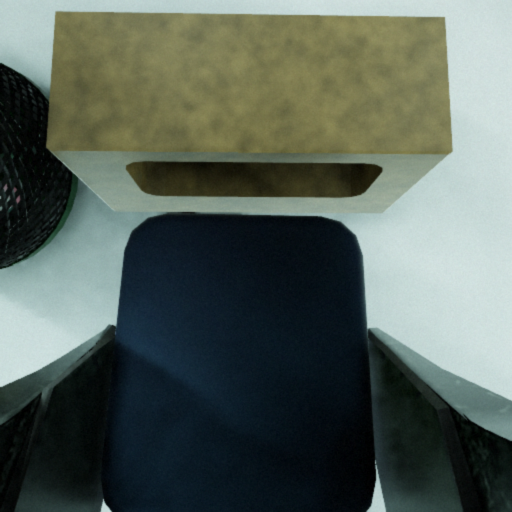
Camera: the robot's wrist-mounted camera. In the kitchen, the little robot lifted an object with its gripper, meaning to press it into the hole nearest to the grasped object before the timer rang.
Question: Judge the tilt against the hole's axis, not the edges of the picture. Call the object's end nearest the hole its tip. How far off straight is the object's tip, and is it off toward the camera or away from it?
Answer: 11°, away from the camera
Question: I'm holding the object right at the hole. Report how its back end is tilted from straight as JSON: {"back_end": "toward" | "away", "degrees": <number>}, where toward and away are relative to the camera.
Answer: {"back_end": "toward", "degrees": 11}
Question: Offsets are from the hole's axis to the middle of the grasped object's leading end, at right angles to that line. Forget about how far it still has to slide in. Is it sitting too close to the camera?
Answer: No
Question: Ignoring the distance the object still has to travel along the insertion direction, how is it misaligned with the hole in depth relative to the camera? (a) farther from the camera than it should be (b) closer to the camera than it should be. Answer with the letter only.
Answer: a
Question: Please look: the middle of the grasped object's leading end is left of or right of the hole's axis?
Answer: left
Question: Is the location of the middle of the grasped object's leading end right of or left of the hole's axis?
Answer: left
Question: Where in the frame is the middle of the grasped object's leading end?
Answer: (244, 228)
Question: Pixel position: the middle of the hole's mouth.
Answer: (254, 181)
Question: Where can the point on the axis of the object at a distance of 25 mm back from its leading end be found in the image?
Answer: (243, 310)
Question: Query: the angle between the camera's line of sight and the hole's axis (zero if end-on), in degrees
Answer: 73
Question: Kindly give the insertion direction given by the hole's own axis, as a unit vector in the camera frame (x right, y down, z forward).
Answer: [0.00, -0.99, 0.15]
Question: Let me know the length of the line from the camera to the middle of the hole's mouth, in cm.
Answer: 15.0 cm
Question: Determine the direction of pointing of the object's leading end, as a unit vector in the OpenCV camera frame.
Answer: [0.01, -0.94, 0.33]
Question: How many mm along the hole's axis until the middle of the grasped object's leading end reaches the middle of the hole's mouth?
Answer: 12.2 mm
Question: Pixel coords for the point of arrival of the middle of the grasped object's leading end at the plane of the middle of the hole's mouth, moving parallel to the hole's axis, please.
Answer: (245, 189)
